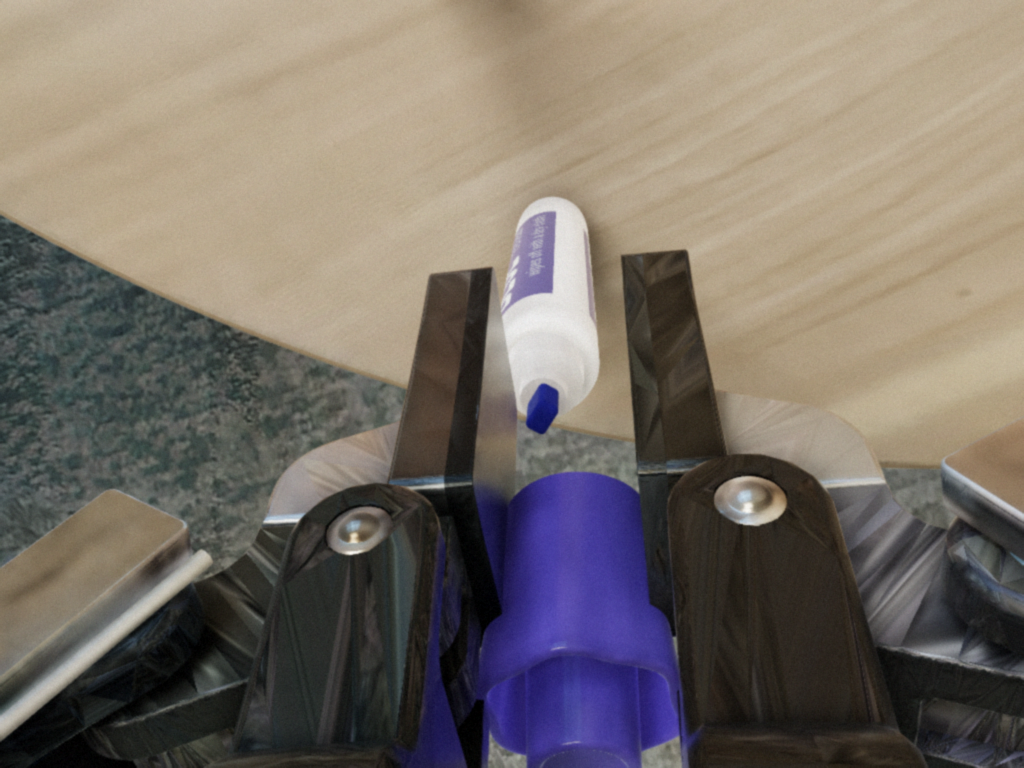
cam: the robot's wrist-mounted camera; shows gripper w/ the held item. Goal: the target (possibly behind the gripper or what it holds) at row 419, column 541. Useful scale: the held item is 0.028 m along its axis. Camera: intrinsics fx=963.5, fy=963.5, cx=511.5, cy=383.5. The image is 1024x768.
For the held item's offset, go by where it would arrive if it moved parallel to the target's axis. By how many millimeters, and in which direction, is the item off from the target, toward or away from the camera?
2.9 mm toward the camera
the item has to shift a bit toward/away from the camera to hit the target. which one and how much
away, 2.9 mm
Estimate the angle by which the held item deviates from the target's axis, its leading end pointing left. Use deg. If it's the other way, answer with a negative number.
1
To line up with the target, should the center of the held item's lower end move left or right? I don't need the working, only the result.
Left
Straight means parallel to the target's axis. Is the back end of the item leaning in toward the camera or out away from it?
away
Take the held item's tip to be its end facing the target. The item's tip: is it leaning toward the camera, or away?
toward
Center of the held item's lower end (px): (576, 521)
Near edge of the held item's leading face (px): (579, 469)
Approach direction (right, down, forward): [0.05, -0.38, 0.92]
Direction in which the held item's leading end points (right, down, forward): [0.03, -0.65, 0.76]
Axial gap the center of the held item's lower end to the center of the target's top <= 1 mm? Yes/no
No
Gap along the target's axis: 32.4 mm
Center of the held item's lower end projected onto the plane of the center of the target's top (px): (574, 401)
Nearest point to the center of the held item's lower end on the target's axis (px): (535, 543)
